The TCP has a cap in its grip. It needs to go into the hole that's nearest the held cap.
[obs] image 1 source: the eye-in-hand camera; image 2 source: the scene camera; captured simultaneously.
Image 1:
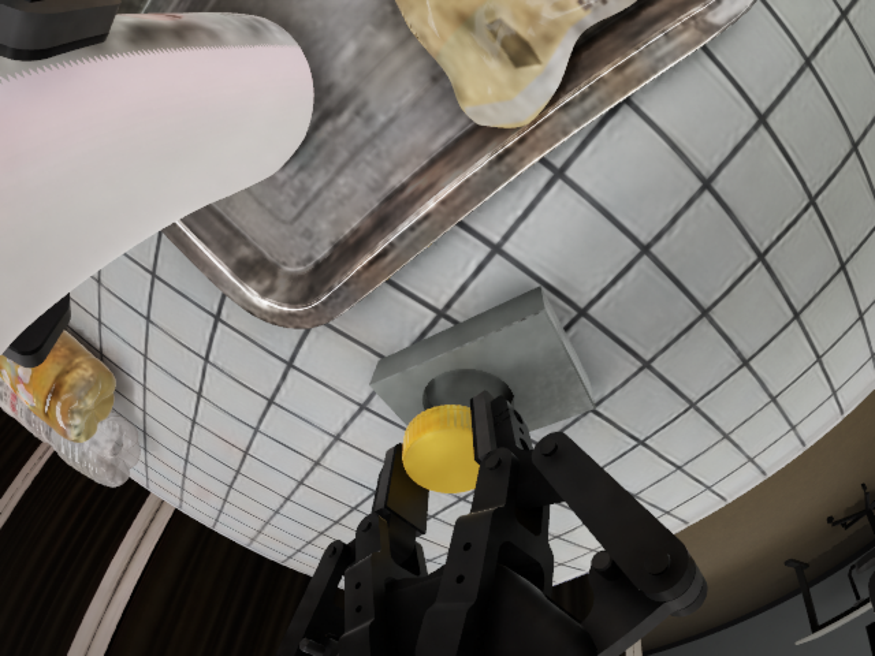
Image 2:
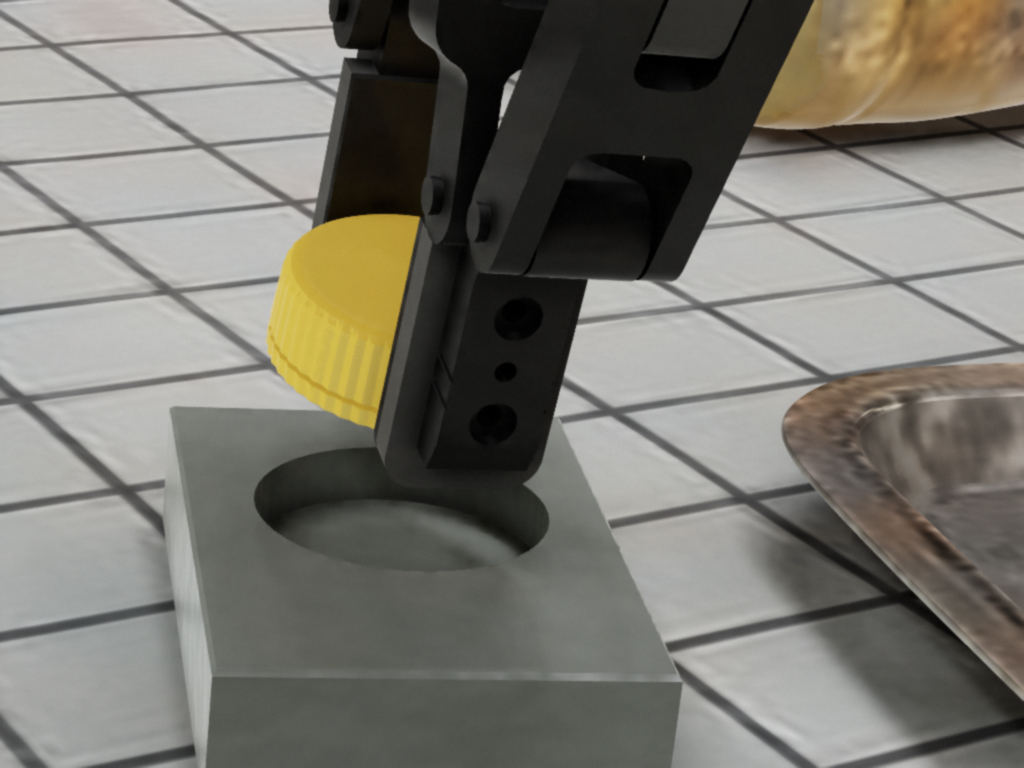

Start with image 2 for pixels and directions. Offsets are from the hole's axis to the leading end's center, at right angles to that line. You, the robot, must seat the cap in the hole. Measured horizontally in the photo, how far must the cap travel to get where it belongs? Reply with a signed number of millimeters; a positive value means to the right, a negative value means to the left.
+1.4 mm
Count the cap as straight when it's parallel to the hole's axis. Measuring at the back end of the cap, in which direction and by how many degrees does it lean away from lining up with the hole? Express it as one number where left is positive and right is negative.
-6°
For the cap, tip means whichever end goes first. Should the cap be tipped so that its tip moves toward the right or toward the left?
Its tip should move toward the right.
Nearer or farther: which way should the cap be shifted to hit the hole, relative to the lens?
Nearer
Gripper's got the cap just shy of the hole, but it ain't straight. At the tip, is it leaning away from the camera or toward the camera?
Away
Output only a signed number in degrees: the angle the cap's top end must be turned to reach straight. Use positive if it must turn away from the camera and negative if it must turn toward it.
9
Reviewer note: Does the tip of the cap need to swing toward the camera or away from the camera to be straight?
The tip needs to swing 9° toward the camera.
